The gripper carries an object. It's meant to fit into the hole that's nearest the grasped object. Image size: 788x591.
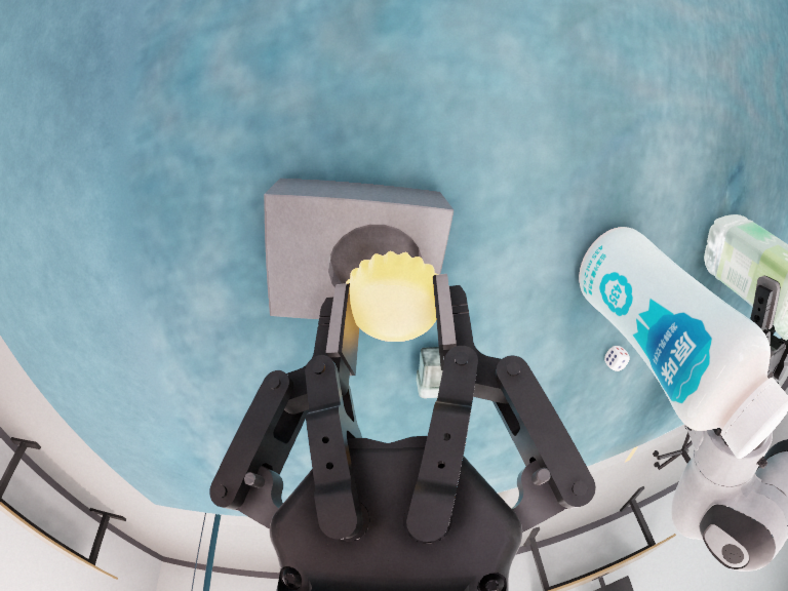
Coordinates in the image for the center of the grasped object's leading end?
[395, 288]

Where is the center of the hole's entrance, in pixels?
[375, 268]

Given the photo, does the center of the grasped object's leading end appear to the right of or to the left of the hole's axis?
right

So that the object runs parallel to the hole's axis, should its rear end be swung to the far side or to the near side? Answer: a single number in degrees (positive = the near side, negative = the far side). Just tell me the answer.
7

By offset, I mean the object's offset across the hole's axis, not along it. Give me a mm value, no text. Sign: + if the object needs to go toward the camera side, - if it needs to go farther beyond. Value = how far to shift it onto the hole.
3.9

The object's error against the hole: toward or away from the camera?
Away

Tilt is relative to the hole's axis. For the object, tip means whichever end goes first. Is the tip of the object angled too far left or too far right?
Too far right
